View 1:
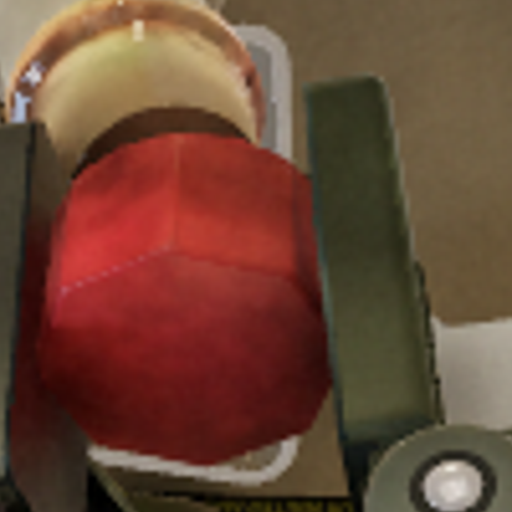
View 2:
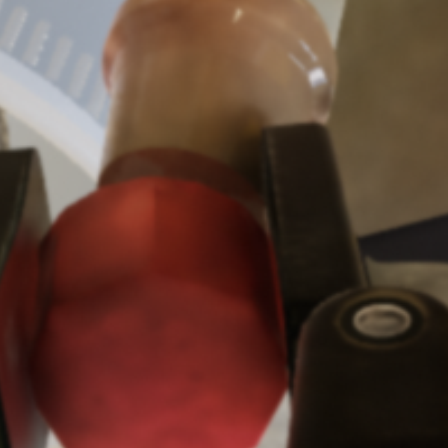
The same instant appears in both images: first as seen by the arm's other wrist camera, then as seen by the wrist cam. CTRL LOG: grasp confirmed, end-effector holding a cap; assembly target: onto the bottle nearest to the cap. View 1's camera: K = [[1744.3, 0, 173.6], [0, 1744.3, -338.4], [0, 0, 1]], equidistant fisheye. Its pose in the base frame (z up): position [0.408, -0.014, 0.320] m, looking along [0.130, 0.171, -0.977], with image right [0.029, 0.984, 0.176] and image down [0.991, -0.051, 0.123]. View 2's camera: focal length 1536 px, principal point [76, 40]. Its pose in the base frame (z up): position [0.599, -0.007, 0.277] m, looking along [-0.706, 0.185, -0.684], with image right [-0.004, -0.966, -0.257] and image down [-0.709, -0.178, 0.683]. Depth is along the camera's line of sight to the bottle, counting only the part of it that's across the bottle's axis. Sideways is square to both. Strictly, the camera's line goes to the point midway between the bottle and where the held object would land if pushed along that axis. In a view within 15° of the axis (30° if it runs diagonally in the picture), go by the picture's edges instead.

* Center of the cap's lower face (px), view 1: [193, 245]
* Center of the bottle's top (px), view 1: [168, 197]
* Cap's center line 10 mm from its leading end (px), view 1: [191, 326]
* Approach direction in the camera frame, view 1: [-0.18, -0.12, 0.98]
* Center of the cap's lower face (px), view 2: [156, 279]
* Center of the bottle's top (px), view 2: [181, 208]
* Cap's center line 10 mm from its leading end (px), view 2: [156, 347]
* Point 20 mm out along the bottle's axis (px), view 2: [136, 369]
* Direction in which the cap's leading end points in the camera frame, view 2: [0.04, -0.50, 0.86]
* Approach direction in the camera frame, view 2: [0.26, -0.68, 0.68]
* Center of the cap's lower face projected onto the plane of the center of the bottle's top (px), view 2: [176, 205]
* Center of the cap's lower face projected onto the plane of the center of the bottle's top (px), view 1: [173, 199]

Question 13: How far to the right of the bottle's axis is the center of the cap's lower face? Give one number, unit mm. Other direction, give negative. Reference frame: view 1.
0

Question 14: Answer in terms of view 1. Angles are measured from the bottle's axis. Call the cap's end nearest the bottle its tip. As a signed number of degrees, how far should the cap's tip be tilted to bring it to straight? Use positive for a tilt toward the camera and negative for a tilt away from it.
-10°

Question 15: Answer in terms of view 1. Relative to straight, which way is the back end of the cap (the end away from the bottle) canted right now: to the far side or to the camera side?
Far side

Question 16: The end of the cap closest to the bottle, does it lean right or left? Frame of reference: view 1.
It leans right.

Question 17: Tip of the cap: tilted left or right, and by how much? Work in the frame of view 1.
Right by 16°

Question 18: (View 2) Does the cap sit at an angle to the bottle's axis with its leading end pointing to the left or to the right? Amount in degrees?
Left, 10°
